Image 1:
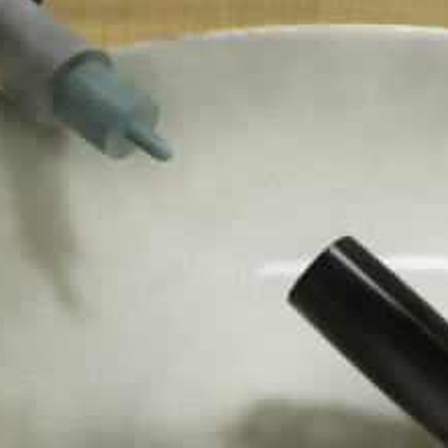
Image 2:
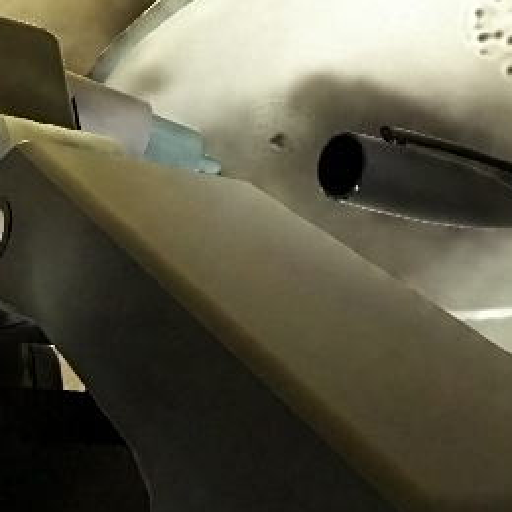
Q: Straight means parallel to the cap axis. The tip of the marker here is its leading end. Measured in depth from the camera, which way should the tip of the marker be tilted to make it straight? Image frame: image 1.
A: Away from the camera

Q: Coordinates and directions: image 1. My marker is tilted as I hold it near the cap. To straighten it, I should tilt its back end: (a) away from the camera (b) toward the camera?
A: b

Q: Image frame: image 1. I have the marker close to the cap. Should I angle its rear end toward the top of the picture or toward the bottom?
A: Top

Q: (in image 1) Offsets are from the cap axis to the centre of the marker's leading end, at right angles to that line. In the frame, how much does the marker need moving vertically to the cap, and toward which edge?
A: 2 mm, toward the top edge

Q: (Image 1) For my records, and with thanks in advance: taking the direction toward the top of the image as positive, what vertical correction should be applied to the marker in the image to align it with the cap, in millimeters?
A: +2 mm

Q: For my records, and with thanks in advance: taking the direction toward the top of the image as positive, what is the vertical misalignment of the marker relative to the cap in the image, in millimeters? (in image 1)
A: -2 mm

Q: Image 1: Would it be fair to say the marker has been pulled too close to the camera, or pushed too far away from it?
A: pulled
